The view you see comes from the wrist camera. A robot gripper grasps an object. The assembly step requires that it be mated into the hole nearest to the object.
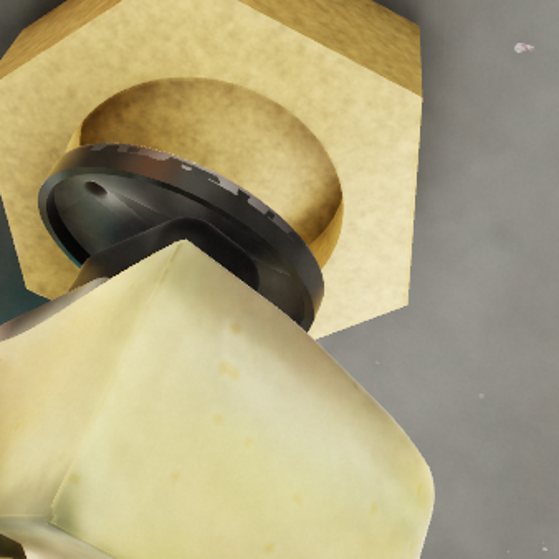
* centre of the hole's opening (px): (199, 206)
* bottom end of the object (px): (185, 241)
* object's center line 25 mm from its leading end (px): (138, 331)
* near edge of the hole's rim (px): (235, 84)
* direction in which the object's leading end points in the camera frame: [0.40, -0.81, 0.43]
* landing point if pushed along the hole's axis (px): (198, 196)
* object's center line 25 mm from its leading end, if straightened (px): (163, 313)
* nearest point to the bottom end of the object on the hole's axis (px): (186, 252)

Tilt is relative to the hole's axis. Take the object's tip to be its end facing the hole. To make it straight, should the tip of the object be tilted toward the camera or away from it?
The tip should be tilted 24° away from the camera.

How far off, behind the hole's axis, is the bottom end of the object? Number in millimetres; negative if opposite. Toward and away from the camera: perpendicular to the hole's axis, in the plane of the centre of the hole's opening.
-3

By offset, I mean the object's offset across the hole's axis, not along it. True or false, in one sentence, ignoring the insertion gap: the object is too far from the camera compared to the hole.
False, it is not too far from the camera.
